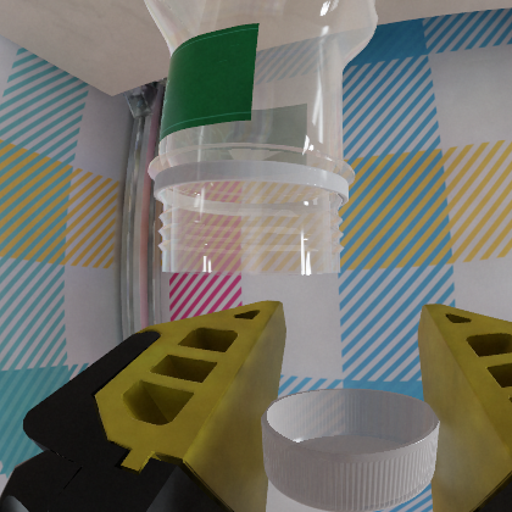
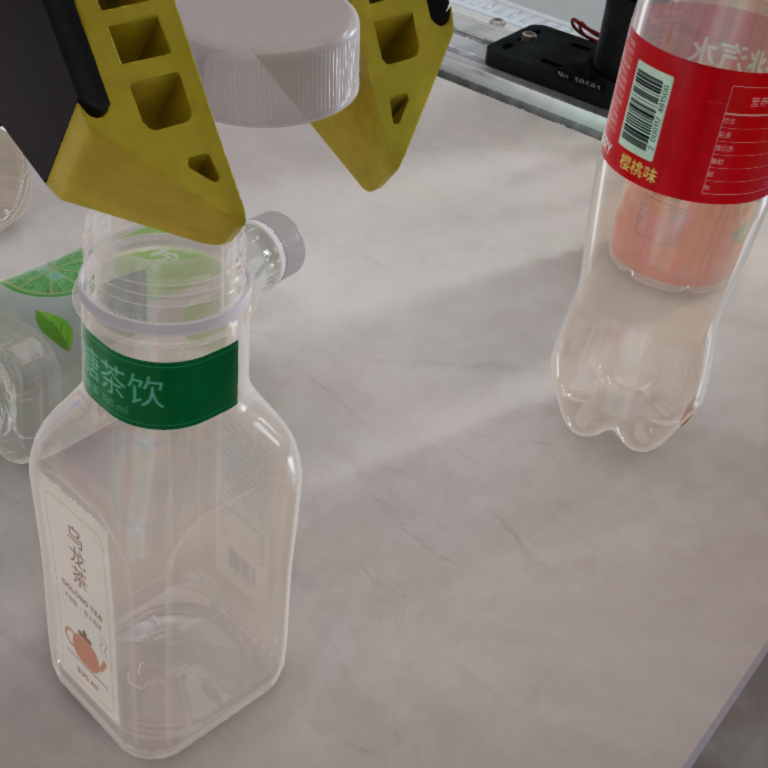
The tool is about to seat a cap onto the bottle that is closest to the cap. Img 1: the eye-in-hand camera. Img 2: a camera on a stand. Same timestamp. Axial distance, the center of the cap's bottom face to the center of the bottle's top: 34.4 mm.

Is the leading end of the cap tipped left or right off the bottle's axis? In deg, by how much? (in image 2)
Right, 3.5°
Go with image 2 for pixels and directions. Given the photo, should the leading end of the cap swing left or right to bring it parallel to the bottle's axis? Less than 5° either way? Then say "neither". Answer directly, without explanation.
neither
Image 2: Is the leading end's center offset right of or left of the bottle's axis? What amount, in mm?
Right, 21 mm
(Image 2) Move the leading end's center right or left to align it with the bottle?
Left
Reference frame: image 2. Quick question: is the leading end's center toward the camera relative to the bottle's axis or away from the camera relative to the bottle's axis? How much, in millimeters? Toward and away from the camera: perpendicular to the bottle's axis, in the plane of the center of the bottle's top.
0 mm
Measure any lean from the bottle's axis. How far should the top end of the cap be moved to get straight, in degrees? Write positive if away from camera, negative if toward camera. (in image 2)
+1.7°
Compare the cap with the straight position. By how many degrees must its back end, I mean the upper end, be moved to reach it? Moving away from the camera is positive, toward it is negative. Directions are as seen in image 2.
+1.7°
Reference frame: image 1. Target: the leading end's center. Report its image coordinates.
(350, 414)
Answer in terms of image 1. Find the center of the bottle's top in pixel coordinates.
(251, 273)
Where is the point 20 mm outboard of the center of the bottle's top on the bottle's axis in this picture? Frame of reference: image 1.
(256, 370)
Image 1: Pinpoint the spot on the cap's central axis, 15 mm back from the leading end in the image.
(349, 466)
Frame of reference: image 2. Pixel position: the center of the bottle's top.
(165, 222)
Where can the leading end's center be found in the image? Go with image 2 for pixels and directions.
(263, 83)
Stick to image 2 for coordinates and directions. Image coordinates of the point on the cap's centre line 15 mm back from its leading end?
(262, 15)
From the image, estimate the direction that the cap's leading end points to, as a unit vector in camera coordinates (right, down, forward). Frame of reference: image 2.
[-0.05, 0.77, 0.63]
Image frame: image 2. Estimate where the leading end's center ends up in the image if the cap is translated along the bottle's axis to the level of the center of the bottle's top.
(257, 225)
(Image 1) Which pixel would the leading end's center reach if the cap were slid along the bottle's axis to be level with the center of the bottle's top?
(342, 271)
